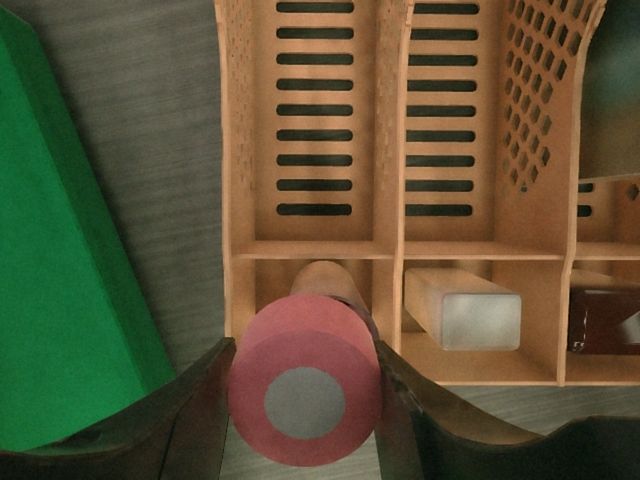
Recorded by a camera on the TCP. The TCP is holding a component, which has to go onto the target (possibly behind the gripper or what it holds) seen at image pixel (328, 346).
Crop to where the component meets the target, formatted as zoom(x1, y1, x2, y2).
zoom(200, 200, 480, 480)
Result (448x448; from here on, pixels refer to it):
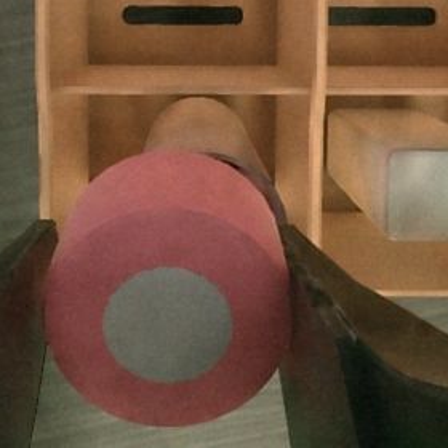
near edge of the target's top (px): (204, 151)
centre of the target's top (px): (205, 234)

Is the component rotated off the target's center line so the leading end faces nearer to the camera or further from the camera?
nearer
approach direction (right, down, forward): [-0.01, -0.07, 1.00]
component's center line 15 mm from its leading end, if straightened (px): (169, 281)
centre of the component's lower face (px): (171, 253)
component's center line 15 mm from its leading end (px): (169, 293)
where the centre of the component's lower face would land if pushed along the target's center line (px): (173, 210)

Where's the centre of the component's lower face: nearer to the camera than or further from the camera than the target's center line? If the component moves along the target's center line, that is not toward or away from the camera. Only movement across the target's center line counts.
nearer

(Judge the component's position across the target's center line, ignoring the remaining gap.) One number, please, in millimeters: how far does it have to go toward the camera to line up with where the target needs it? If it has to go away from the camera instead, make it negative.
-6.1 mm
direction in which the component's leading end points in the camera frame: [-0.01, -0.22, 0.98]
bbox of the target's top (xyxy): [123, 152, 288, 314]
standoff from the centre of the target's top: 30.3 mm
